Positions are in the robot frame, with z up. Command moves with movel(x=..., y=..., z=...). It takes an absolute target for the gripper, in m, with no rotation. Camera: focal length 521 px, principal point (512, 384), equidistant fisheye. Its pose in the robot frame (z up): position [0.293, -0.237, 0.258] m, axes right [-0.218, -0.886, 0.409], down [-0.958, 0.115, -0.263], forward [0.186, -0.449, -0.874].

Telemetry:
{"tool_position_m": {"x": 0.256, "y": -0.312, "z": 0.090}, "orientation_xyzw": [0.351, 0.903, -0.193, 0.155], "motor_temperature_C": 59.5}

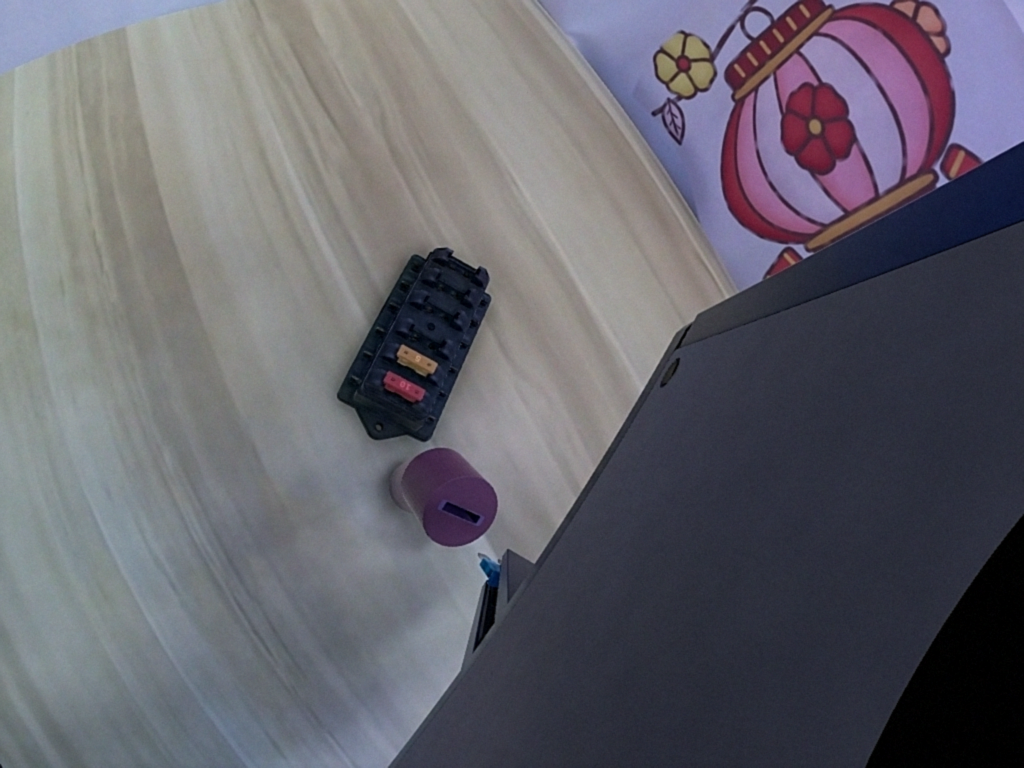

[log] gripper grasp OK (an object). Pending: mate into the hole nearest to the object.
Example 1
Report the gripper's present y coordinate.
-0.312 m
